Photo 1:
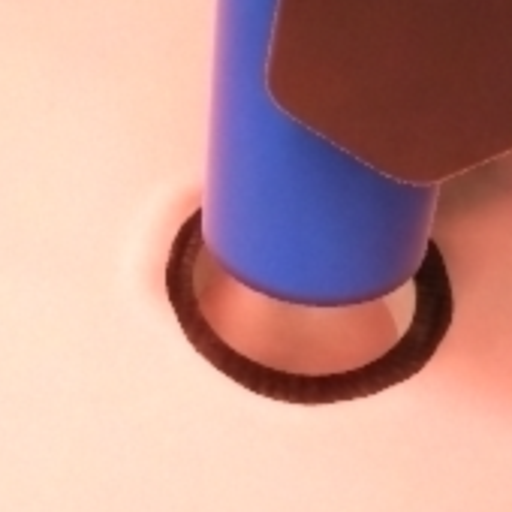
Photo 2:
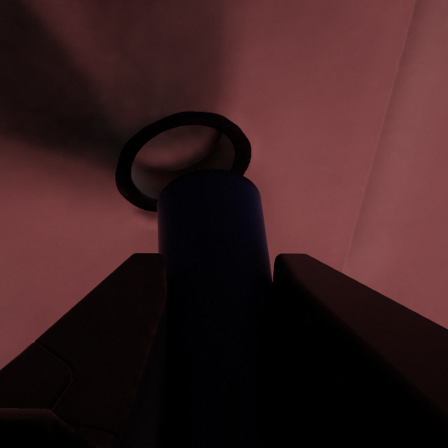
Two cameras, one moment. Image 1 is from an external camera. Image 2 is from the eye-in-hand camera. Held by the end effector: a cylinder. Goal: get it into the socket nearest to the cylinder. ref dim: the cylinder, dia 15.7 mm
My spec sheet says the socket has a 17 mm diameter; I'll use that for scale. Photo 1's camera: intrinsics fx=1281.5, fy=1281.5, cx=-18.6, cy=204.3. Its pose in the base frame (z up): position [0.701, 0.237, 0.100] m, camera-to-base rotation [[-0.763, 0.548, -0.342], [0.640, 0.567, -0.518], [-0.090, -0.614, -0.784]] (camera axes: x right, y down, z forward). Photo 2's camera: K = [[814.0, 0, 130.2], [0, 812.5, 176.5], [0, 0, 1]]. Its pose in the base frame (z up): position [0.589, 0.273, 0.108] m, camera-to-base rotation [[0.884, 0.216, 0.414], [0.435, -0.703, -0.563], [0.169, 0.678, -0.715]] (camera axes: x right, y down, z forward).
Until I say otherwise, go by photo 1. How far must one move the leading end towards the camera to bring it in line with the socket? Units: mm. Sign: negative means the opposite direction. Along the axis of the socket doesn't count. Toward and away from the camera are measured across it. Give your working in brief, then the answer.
Photo 1: leading end at x=311, y=233, socket at x=303, y=280
Photo 2: leading end at x=208, y=202, socket at x=183, y=166
Let g be the gap along the axis, d the offset away from photo 1's camera, and s the offset to the right in photo 1
s ≈ 0.0 mm
In photo 1 it looks 3.4 mm out along the axis: 0.58 g + 0.82 d = 3.4
In photo 2 it looks 6.4 mm out along the axis: 0.7 g - 0.11 d - 0.7 s = 6.4
Solving: g = 8.8 mm, d = -2.1 mm
Final answer: -2.1

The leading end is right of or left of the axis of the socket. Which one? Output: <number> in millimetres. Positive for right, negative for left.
0.0

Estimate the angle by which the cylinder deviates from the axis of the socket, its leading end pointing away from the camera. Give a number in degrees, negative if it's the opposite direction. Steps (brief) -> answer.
If it were straight, the cylinder would be seen about 37° from end-on
It's seen about 48° from end-on
Its rear end leans 48 - 37 = 11° farther from the camera, so its leading end points closer to the camera
Final answer: -11

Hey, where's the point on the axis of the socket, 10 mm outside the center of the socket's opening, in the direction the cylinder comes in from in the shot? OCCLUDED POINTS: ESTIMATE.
x=318, y=201

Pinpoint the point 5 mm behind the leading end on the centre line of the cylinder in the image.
x=319, y=180

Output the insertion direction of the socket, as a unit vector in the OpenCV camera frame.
[0.09, 0.61, 0.78]

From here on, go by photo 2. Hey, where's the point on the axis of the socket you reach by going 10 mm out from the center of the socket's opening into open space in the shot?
x=198, y=210

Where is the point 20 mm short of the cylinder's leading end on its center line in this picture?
x=217, y=312

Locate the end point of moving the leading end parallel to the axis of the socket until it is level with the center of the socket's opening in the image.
x=195, y=164

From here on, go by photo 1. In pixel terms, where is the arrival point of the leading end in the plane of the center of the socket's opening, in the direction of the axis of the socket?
x=299, y=300
